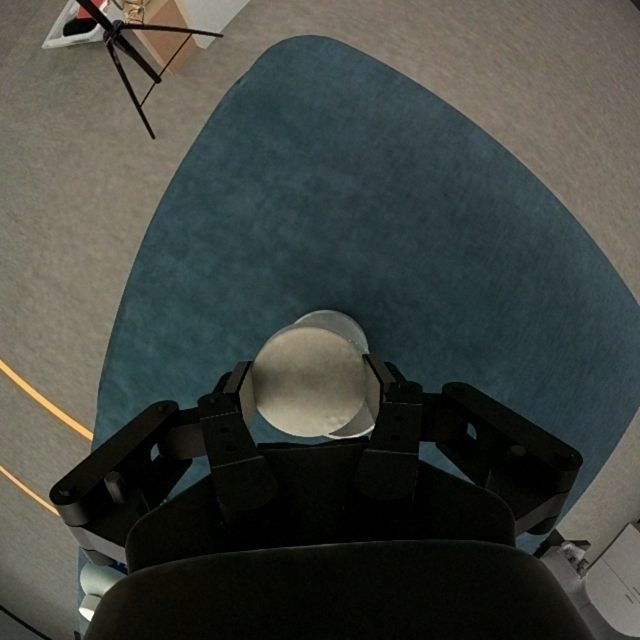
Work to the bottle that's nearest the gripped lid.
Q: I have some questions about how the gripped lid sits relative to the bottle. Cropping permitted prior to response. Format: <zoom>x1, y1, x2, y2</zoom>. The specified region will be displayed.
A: <zoom>170, 240, 480, 550</zoom>
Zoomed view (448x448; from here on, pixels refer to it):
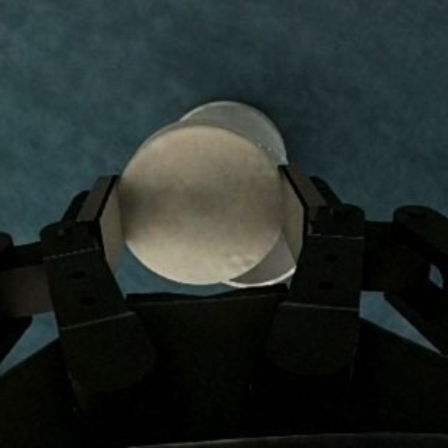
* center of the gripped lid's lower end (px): (200, 192)
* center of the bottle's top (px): (255, 234)
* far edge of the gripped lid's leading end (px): (215, 257)
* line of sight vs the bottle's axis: 28°
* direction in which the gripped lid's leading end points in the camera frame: [-0.05, -0.15, 0.99]
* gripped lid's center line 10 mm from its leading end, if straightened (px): (201, 203)
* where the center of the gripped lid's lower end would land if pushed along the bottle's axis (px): (199, 189)
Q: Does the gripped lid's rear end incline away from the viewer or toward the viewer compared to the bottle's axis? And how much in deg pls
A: 4° toward
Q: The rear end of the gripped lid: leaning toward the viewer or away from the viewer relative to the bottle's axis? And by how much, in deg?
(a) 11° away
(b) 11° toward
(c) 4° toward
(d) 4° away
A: c
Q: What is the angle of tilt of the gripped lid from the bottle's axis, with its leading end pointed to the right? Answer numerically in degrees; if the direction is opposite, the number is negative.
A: 0
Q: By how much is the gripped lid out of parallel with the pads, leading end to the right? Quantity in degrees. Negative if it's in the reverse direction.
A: 0
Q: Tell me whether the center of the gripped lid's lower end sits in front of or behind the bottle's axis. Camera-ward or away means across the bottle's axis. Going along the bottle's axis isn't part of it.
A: in front
